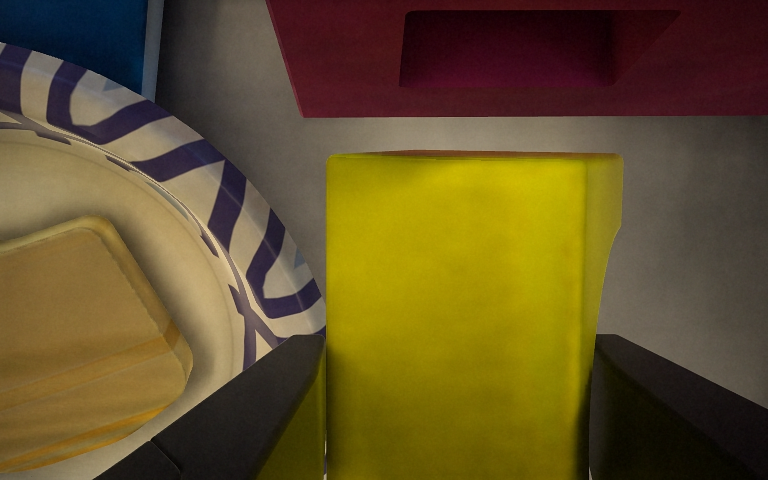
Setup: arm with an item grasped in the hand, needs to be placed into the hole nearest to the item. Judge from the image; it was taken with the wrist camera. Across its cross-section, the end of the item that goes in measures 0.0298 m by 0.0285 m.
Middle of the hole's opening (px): (522, 53)
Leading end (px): (484, 153)
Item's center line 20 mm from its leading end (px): (480, 314)
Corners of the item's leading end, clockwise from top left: (322, 153), (411, 148), (624, 152), (588, 159)
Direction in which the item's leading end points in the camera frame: [0.01, -0.99, -0.13]
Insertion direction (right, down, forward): [-0.01, -0.99, 0.11]
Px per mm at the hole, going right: 7.9
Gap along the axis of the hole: 14 mm
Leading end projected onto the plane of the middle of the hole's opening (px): (481, 42)
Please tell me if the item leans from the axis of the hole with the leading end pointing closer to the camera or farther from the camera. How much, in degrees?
14° closer
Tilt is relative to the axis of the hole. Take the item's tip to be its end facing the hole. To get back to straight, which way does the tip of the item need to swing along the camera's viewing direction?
Away from the camera
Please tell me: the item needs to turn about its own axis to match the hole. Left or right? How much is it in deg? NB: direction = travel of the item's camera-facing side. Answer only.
24° right
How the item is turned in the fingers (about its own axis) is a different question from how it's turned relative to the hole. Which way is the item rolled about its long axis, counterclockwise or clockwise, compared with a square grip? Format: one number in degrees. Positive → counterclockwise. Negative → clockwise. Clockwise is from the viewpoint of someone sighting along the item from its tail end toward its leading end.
+23
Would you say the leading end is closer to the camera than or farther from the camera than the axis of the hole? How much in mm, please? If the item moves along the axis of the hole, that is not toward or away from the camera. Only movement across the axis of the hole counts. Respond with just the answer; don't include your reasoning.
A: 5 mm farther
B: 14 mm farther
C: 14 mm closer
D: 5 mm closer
D
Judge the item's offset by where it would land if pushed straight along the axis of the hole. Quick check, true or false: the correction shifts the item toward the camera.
False
